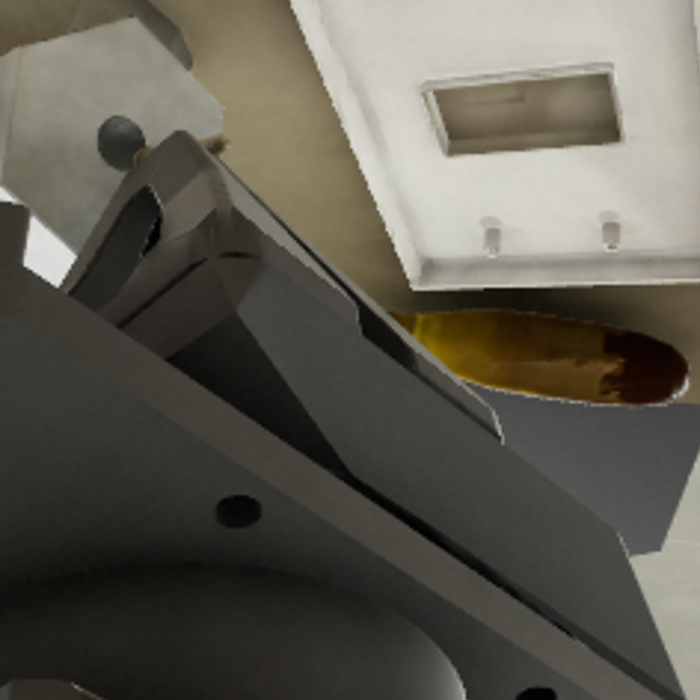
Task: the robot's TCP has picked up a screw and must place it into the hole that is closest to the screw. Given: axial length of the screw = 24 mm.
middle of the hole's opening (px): (121, 143)
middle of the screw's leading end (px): (145, 165)
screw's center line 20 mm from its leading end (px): (210, 146)
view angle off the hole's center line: 33 degrees
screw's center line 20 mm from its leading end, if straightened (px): (209, 145)
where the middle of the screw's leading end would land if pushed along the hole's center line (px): (119, 174)
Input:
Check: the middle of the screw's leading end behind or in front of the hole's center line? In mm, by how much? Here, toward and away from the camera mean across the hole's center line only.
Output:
in front, 2.8 mm
